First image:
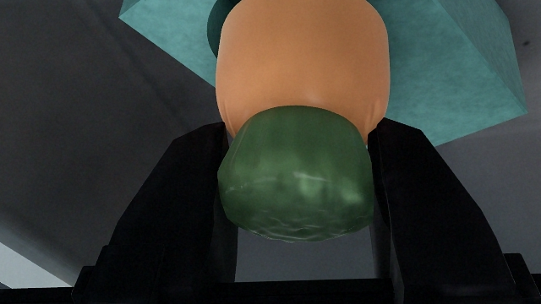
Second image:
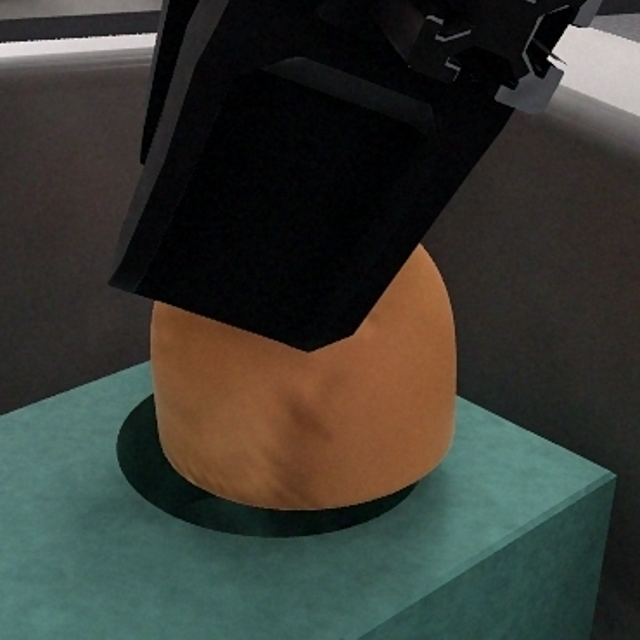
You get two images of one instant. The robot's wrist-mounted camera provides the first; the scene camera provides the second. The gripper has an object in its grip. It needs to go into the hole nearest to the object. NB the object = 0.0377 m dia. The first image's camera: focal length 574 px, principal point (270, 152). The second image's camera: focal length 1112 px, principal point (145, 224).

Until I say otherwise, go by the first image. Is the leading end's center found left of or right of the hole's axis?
Right
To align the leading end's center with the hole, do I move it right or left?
Left
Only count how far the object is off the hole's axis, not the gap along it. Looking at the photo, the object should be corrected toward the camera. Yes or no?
No
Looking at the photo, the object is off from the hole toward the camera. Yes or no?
Yes
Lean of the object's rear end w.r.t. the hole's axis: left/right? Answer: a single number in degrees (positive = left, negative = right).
-1
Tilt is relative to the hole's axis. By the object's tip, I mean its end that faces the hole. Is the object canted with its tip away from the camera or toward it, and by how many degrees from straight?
Tip toward the camera, 4°
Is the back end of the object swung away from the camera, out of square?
Yes
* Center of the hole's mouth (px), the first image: (292, 39)
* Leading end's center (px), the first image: (304, 41)
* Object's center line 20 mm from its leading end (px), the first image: (300, 115)
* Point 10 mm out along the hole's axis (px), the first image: (289, 71)
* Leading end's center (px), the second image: (302, 424)
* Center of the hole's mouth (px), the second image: (267, 442)
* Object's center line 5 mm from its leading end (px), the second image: (300, 390)
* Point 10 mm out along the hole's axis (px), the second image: (269, 376)
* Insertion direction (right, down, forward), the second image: [0.01, 0.93, 0.36]
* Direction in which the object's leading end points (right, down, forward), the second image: [0.09, 0.93, 0.37]
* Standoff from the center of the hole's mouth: 5 mm
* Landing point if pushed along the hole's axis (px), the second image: (300, 456)
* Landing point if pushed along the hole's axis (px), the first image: (305, 27)
